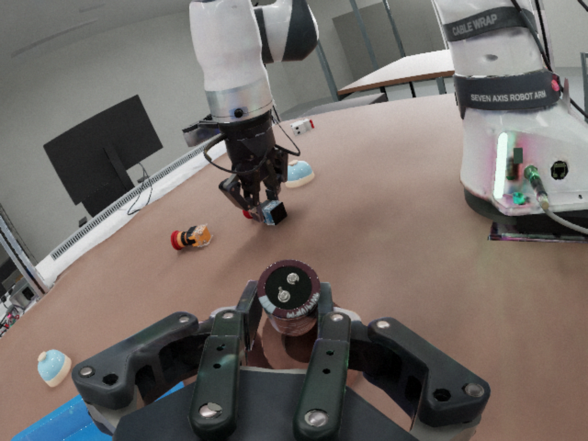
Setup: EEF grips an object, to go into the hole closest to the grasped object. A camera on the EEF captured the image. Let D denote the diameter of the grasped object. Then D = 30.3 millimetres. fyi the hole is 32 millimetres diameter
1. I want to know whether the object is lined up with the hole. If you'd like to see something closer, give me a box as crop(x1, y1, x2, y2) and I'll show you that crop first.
crop(240, 240, 410, 410)
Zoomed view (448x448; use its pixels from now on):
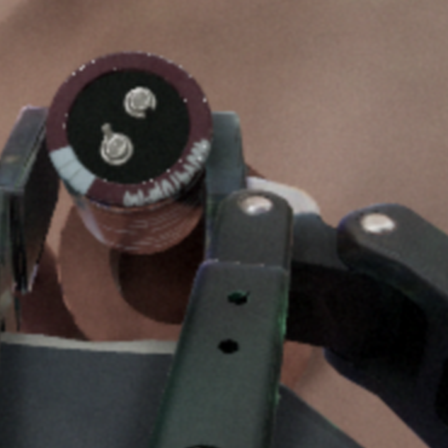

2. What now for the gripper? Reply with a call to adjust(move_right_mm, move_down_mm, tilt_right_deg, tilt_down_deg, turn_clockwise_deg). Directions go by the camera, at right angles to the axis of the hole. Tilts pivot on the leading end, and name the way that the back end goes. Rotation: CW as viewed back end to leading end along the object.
adjust(8.4, 15.0, 1, 3, 0)
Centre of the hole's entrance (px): (178, 257)
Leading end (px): (141, 191)
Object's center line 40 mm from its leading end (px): (130, 134)
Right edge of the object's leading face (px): (206, 190)
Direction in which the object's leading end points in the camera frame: [0.05, 0.55, 0.83]
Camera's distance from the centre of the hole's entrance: 18.5 cm

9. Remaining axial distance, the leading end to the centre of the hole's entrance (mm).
Can't tell exactly when looking along the axis: roughly 0 to 8 mm. A look from the side would help.
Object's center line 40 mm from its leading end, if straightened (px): (132, 146)
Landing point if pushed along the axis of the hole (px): (142, 196)
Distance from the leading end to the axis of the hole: 17 mm
